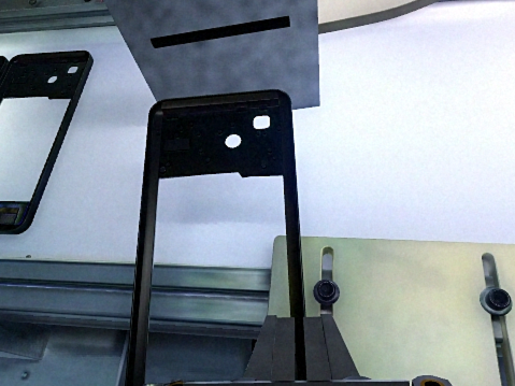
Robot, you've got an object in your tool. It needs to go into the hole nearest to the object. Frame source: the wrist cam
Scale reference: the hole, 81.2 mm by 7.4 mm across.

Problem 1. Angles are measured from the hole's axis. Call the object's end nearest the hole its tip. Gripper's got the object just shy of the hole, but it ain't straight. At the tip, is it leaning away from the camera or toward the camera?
Toward

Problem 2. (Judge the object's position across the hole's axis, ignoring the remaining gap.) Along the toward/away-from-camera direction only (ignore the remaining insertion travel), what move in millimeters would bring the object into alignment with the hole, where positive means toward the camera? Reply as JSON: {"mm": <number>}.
{"mm": 16}

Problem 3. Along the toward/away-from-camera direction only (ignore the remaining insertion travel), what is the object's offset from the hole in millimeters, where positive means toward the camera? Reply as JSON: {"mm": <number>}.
{"mm": -16}

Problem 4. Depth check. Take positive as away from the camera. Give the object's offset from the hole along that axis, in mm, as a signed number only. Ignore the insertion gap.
+16

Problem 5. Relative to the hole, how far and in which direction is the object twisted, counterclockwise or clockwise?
It's twisted 2° clockwise.

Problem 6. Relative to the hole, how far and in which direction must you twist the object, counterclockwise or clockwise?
Twist it 2° counterclockwise.

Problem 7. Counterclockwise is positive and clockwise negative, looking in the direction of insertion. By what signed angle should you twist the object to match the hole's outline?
+2°
